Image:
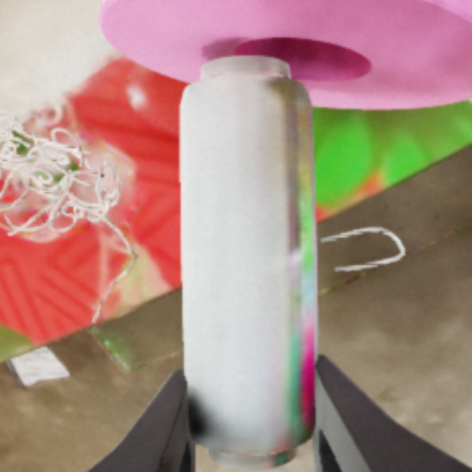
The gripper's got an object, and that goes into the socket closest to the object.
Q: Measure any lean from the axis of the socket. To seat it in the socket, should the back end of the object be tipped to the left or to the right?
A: left
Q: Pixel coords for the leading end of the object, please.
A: (245, 68)
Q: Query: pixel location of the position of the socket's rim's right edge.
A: (371, 70)
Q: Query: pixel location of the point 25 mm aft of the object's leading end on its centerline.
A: (248, 194)
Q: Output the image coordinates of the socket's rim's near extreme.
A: (309, 39)
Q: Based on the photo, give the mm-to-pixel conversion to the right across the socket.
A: 5.0
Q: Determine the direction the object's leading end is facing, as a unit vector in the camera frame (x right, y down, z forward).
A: [-0.02, -1.00, 0.10]
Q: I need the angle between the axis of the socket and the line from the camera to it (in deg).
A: 73
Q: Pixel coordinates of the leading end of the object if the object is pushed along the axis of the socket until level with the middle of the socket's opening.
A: (246, 55)
